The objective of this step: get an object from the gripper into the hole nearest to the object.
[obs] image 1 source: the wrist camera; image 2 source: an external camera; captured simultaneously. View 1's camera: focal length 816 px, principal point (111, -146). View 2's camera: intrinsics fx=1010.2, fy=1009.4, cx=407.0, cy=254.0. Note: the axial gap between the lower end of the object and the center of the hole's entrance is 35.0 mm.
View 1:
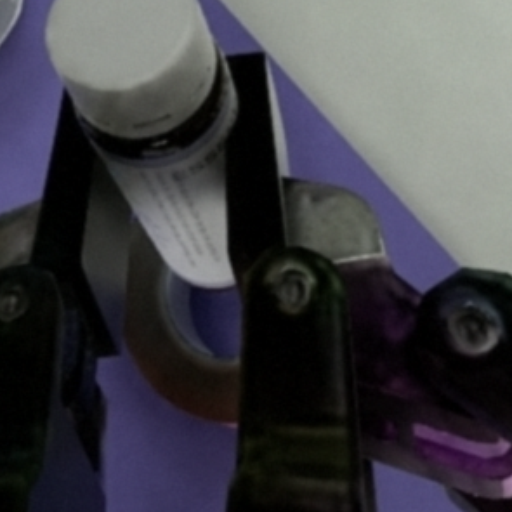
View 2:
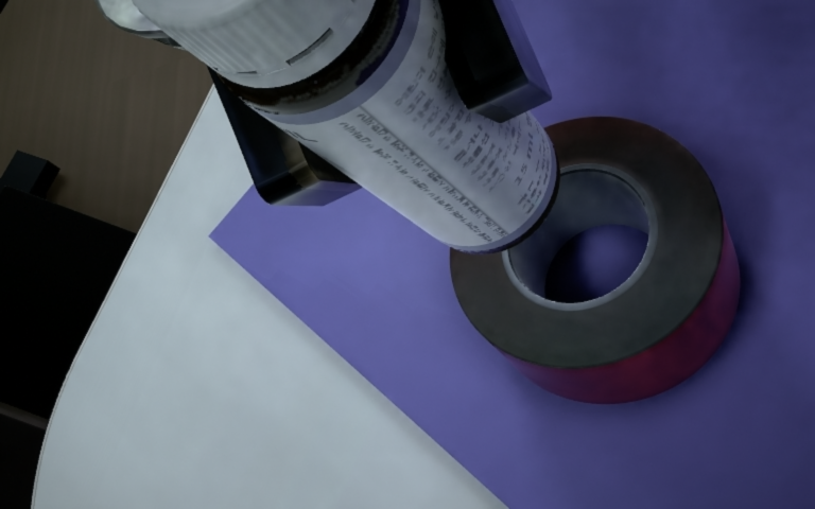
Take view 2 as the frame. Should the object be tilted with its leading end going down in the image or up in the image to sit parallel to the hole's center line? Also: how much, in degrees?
Down, 9 deg

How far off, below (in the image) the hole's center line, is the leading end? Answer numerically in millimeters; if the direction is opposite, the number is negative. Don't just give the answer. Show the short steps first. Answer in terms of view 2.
Leading end at (490, 184), hole at (575, 234)
Gap along the axis ≈ 35.0 mm
Pushed straight in, it lands at (551, 269)
Its miss has a component of 30.7 px down in the image
Scale that way ≈ 4.88 px/mm
Offset = 30.7 / 4.88 = 6.3 mm
Answer: 6.3

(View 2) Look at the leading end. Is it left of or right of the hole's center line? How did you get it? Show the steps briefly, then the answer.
Leading end at (490, 184), hole at (575, 234)
Gap along the axis ≈ 35.0 mm
Pushed straight in, it lands at (551, 269)
Its miss has a component of 27.0 px left
Scale that way ≈ 5.34 px/mm
Offset = 27.0 / 5.34 = 5.1 mm
Answer: Left

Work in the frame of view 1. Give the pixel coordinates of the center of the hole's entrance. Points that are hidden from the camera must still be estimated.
(222, 288)

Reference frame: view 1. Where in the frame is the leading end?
(217, 230)

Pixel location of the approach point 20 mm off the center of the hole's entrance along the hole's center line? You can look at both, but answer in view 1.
(204, 273)

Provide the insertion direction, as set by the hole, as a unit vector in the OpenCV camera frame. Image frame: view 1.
[0.30, 0.57, 0.77]

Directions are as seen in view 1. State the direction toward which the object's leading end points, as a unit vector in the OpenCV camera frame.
[0.26, 0.68, 0.68]

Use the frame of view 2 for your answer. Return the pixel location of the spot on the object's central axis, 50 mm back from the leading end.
(345, 46)

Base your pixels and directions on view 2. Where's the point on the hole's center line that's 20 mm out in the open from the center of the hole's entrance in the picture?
(545, 186)

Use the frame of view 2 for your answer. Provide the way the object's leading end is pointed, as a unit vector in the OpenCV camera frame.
[0.40, 0.25, 0.88]

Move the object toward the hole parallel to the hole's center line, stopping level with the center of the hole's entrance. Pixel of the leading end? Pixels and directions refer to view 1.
(247, 262)

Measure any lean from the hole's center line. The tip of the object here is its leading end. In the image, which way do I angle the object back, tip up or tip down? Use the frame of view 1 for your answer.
Tip up

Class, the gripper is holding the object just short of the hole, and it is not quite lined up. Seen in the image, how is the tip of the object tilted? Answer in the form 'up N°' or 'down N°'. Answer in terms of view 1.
down 8°
